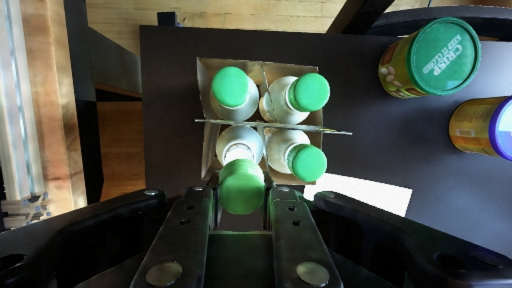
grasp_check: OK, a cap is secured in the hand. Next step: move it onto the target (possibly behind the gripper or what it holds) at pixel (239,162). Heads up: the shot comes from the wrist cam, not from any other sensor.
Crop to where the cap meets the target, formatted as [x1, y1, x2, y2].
[190, 130, 290, 230]
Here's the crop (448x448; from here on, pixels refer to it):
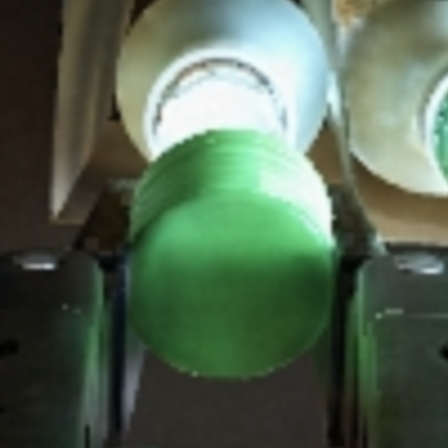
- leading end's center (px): (231, 219)
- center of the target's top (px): (219, 144)
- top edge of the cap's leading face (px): (230, 127)
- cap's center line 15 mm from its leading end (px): (229, 279)
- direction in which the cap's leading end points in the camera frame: [-0.05, -0.31, 0.95]
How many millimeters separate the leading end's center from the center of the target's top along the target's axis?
Unclear when looking along the axis: roughly 12 to 28 mm. A side view would help.
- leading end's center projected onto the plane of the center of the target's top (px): (231, 178)
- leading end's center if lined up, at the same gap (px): (217, 179)
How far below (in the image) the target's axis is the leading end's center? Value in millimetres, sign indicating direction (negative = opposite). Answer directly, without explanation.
5.3
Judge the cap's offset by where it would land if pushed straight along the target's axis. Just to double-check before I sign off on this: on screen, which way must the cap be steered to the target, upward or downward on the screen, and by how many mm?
Upward, 5.3 mm
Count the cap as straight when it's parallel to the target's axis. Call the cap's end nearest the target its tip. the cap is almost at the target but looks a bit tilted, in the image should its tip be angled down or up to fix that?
its tip should be angled down.
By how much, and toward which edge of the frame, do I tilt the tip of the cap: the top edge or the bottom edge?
12° toward the bottom edge
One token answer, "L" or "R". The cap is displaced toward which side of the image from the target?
R
